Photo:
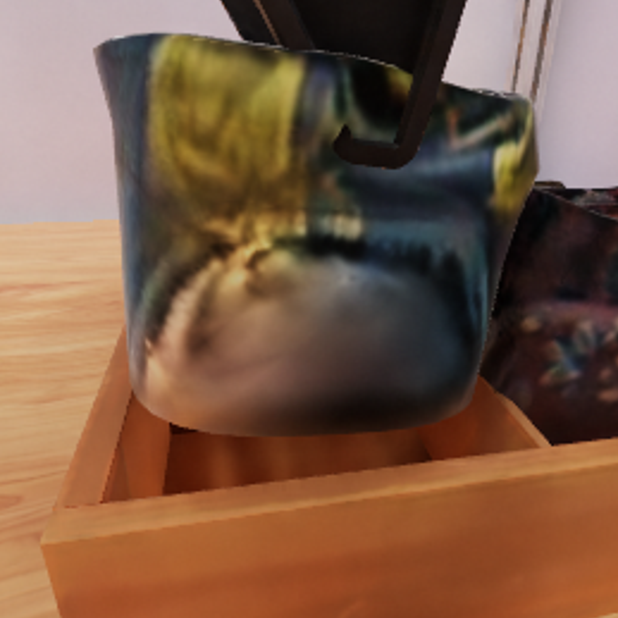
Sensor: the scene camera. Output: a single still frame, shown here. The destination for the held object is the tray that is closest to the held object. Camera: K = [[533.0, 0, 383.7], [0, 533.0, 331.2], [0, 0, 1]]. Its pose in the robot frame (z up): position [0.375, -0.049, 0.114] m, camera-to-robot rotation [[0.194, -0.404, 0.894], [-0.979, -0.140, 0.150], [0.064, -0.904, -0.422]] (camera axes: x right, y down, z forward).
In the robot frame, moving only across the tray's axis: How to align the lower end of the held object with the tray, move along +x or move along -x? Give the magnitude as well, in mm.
-x, 4.7 mm

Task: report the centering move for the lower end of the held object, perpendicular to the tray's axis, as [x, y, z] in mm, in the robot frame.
[-4.7, -3.6, 0.0]

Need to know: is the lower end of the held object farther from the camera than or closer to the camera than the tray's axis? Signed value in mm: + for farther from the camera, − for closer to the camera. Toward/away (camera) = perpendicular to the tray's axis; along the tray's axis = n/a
+5.6

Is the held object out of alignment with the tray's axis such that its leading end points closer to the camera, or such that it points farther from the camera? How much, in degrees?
closer, 0.5 deg

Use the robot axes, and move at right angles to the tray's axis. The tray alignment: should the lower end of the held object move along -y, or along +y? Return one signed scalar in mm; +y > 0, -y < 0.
-3.6

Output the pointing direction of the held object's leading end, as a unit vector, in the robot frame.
[-0.03, 0.06, -1.00]
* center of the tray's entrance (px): [313, 368]
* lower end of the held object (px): [305, 342]
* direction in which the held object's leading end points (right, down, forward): [-0.13, 0.91, 0.41]
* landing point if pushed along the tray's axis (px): [305, 358]
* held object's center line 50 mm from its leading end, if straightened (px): [306, 133]
